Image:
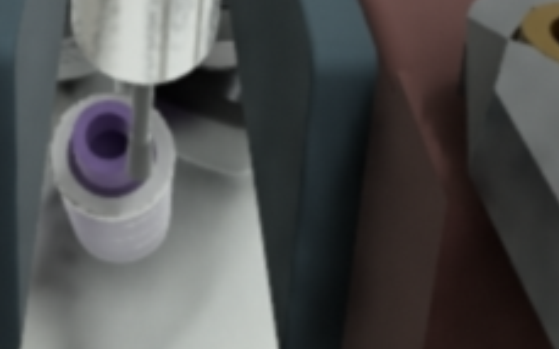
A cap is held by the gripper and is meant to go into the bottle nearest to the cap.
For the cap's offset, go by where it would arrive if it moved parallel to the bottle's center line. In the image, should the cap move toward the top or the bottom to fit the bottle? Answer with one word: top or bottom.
top
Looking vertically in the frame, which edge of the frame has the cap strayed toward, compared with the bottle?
The bottom edge
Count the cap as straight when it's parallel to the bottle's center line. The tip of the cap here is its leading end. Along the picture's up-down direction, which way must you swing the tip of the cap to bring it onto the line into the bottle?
Upward
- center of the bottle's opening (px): (108, 136)
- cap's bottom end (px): (139, 168)
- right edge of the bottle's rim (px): (132, 135)
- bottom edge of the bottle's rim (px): (109, 159)
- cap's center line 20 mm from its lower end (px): (141, 115)
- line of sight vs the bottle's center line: 14°
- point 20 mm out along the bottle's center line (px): (103, 99)
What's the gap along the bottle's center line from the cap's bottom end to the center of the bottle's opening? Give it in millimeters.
Can't tell exactly when looking along the axis: roughly 0 to 9 mm. A side view would settle it.
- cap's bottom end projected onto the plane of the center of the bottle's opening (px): (139, 171)
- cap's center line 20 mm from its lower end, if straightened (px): (137, 135)
